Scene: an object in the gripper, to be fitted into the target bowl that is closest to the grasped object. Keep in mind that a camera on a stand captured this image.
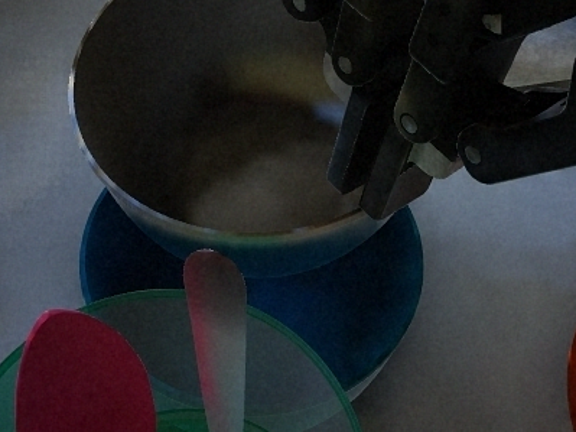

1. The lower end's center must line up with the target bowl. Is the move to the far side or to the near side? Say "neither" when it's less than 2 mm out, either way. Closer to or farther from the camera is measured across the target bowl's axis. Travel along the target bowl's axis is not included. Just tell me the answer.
Near side
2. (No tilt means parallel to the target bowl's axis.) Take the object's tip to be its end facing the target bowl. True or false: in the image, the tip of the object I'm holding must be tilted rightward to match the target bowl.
False
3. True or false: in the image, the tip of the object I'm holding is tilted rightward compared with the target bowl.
True
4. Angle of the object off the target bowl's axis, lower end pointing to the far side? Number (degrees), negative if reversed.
3
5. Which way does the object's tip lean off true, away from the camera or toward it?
Away
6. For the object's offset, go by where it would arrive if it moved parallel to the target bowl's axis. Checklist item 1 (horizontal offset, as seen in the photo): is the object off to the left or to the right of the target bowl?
Right
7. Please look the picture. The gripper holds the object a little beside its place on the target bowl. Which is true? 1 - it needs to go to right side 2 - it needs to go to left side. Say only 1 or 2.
2
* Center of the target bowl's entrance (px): (257, 249)
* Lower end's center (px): (269, 175)
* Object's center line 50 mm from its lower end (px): (253, 74)
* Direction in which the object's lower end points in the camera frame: [-0.04, 0.65, 0.76]
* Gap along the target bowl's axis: 11.0 mm
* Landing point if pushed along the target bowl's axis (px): (267, 196)
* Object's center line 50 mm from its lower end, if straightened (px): (279, 69)
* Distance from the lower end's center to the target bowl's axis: 21.8 mm
